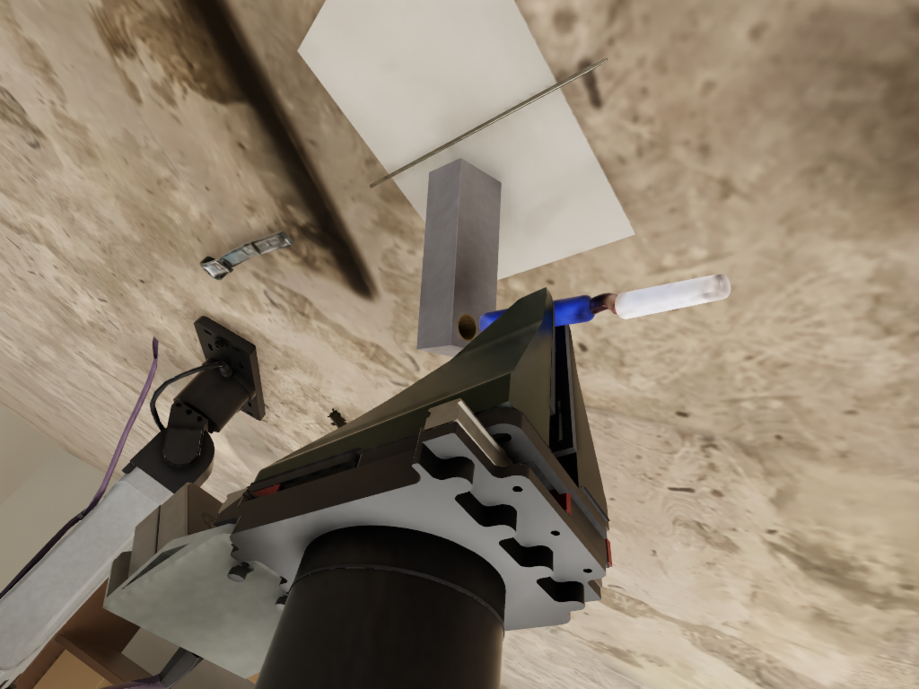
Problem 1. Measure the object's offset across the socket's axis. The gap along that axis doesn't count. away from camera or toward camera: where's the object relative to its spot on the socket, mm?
toward camera, 3 mm
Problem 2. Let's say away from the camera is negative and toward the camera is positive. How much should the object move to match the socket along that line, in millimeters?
-3 mm
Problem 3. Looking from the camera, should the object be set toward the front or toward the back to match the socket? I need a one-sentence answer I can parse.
It should be set toward the back.
